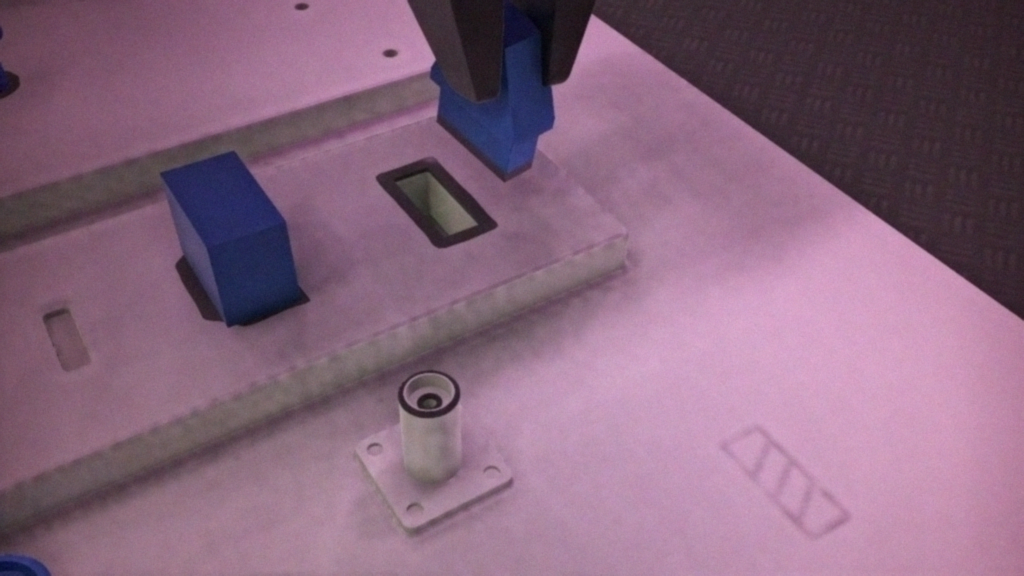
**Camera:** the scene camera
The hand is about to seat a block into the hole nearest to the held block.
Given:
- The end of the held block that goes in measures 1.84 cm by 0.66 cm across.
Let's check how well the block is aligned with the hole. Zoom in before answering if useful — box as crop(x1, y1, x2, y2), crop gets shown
crop(250, 0, 620, 370)
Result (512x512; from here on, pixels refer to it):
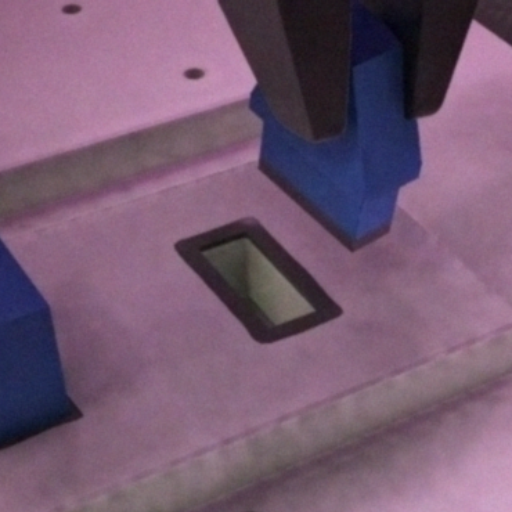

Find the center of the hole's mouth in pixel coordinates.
(256, 277)

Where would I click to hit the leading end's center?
(322, 200)

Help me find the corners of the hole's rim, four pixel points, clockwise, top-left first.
(195, 247), (246, 230), (320, 309), (268, 329)

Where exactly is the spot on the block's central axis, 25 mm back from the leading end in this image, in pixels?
(351, 38)

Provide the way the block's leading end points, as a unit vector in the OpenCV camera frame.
[-0.15, 0.63, 0.76]

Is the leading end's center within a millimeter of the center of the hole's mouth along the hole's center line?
no

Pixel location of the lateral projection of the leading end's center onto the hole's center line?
(254, 225)

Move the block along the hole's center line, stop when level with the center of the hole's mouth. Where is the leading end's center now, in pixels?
(322, 251)

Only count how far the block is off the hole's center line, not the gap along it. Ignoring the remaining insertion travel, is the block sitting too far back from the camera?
Yes.

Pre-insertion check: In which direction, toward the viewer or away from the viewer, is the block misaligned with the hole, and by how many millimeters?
Away from the viewer, 5.3 mm

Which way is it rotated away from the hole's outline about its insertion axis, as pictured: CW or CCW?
CCW

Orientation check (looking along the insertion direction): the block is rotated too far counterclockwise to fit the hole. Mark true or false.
True

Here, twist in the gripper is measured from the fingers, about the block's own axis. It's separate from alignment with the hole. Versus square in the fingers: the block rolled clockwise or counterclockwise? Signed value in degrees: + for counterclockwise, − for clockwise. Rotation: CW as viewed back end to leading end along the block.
13.8

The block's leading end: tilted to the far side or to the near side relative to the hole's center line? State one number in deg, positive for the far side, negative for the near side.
8.4

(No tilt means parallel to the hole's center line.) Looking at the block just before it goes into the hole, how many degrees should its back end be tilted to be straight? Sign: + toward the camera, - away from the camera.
-8.4°

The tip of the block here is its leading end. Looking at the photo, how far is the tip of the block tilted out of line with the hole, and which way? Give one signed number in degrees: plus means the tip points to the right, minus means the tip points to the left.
-7.2°
